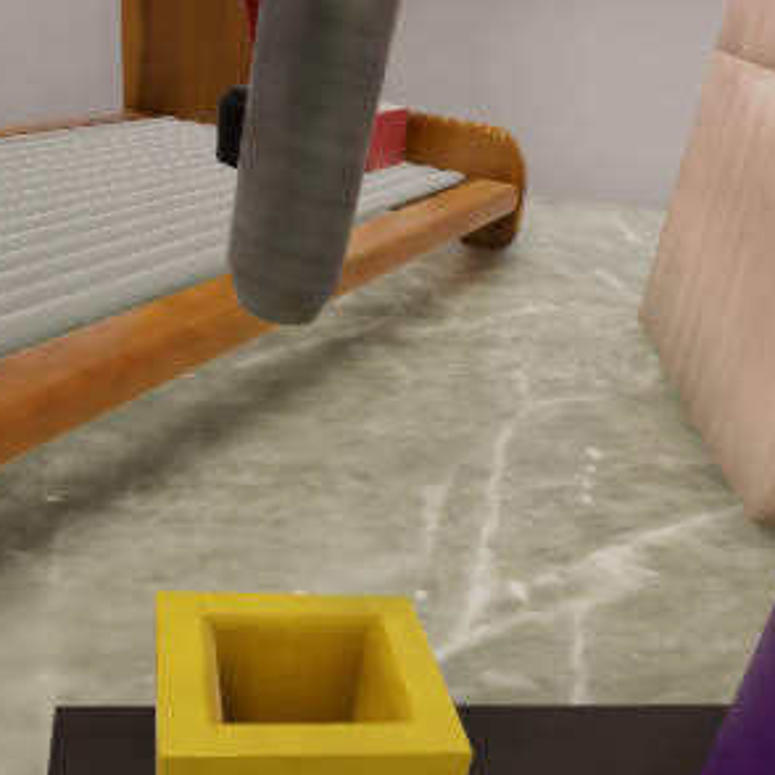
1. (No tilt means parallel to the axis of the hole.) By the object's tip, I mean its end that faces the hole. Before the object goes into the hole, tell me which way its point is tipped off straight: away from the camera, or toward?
Away
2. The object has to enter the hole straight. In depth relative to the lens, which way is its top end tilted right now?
Toward the lens
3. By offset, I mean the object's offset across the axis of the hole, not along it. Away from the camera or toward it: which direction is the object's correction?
Away from the camera.
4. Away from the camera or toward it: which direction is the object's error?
Toward the camera.
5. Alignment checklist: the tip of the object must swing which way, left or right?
right
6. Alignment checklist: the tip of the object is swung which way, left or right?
left
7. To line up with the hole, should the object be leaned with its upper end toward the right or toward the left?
Its upper end should be leaned toward the left.
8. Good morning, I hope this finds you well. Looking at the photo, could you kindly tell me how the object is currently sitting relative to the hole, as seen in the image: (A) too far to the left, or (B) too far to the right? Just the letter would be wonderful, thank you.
A
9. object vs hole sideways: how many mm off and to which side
4 mm, left
